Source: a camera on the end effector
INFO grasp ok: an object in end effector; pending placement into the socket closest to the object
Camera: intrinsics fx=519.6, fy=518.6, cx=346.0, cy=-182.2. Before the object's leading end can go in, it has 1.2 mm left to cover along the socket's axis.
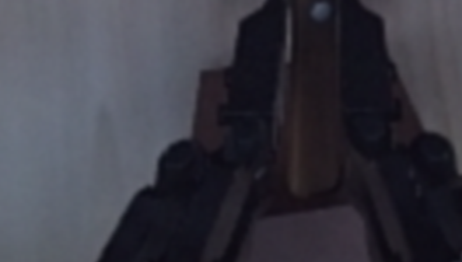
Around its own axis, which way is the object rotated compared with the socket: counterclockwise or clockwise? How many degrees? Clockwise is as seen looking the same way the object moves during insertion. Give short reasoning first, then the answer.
Across its leading end, its midline runs from (288, 187) to (335, 176)
Matched to the socket, that would run from (288, 185) to (336, 178)
So it's rolled about 6° counterclockwise
Answer: counterclockwise, 6°
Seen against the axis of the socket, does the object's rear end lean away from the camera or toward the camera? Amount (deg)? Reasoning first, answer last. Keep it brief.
Leading end at (312, 182)
50 mm back along its center line: (312, 43)
If it were straight, that would be at (312, 43)
The difference has a component of 0.7 px toward the camera
At about 1.66 px/mm, that's 0.7 / 1.66 = 0.4 mm
Its rear end leans asin(0.4 / 50) = 0° that way
Answer: 0°
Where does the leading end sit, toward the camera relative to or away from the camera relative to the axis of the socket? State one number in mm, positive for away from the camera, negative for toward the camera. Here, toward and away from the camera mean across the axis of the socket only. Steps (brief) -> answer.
Leading end at (312, 182), socket at (316, 178)
Gap along the axis ≈ 1.2 mm
Pushed straight in, it lands at (312, 185)
Its miss has a component of 6.9 px toward the camera
Scale that way ≈ 2.36 px/mm
Offset = 6.9 / 2.36 = 2.9 mm
Answer: -2.9
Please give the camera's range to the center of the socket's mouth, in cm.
21.8 cm
